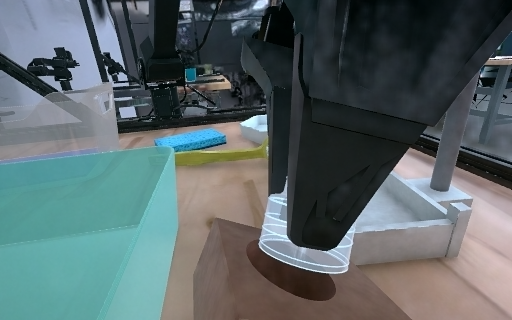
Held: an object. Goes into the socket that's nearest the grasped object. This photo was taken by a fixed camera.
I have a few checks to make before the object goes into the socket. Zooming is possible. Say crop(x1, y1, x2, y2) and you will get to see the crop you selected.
crop(180, 120, 380, 320)
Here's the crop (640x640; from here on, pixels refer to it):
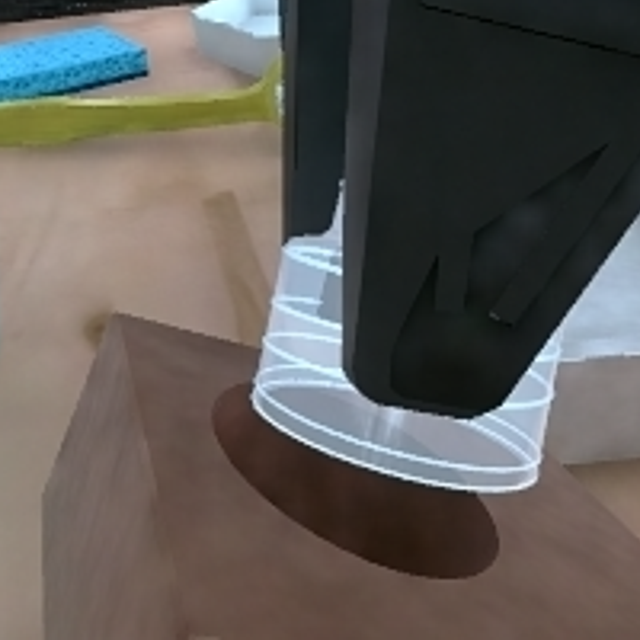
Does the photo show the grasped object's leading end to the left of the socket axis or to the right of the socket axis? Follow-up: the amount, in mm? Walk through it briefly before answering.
Leading end at (389, 430), socket at (352, 464)
Gap along the axis ≈ 3.9 mm
Pushed straight in, it lands at (374, 465)
Its miss has a component of 20.3 px right
Scale that way ≈ 10.78 px/mm
Offset = 20.3 / 10.78 = 1.9 mm
Final answer: 1.9 mm right
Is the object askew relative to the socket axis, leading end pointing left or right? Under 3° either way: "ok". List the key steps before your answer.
Leading end at (389, 430)
10 mm back along its center line: (408, 328)
If it were straight, that would be at (428, 338)
The difference has a component of 21.8 px left
At about 10.71 px/mm, that's 21.8 / 10.71 = 2.0 mm
Its back end leans asin(2.0 / 10) = 12° that way, so its leading end points right
Final answer: Right
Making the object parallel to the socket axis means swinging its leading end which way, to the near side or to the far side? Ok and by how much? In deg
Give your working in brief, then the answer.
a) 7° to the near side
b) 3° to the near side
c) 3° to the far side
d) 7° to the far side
If it were straight, the object would be seen about 69° from end-on
It's seen about 76° from end-on
Its back end leans 76 - 69 = 7° to the far side, so its leading end points to the near side
Final answer: d
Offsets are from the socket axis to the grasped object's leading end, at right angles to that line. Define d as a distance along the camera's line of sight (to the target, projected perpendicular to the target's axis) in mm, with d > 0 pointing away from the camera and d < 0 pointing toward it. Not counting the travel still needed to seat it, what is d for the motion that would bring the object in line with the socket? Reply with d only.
-2.3
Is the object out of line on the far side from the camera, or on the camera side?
On the far side from the camera, 2.3 mm.
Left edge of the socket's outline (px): (221, 393)
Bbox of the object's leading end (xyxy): [252, 383, 538, 493]
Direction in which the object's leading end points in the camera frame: [-0.21, 0.98, -0.07]
